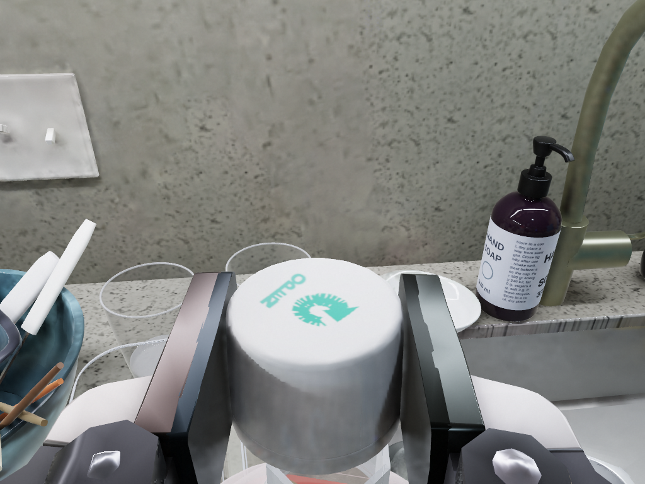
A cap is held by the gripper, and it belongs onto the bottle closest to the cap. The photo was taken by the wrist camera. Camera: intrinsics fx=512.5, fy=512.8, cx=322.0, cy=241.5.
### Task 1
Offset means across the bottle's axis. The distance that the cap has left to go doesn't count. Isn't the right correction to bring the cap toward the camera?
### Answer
No
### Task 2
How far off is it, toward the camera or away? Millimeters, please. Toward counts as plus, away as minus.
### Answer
+2.1 mm
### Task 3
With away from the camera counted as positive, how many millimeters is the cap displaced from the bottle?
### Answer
-2.1 mm
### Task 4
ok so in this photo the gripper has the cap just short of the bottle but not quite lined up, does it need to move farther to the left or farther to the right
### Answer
farther to the right
